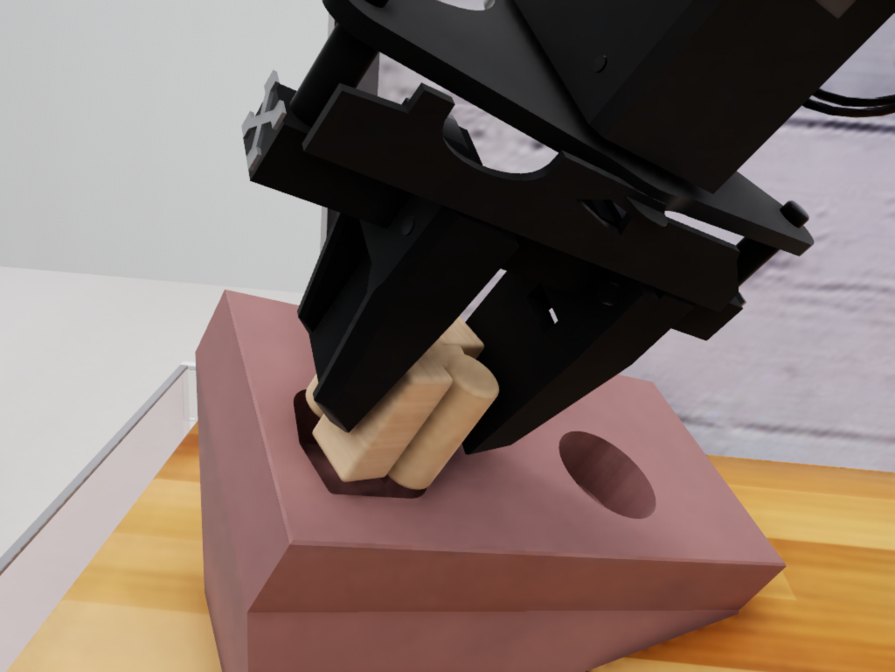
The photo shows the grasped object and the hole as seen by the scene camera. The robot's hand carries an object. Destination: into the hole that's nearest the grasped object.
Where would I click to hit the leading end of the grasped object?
(370, 438)
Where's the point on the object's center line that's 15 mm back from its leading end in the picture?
(407, 384)
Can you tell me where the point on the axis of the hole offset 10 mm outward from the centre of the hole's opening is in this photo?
(385, 408)
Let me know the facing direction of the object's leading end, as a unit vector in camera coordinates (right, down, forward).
[-0.52, 0.74, 0.43]
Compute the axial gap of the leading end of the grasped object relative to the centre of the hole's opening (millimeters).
1.9
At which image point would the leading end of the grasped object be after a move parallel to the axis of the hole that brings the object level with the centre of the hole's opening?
(366, 444)
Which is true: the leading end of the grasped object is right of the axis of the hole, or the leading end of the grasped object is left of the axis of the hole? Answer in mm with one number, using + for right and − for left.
0.6
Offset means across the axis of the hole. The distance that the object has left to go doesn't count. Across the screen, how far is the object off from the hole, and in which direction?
0.6 mm to the right
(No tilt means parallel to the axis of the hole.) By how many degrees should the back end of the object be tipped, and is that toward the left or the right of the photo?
2°, toward the left.
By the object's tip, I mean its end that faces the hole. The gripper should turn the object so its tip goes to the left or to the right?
So the tip goes to the right.
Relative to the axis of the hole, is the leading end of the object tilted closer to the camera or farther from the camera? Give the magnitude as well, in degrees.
2° closer
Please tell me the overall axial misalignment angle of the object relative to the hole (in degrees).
3
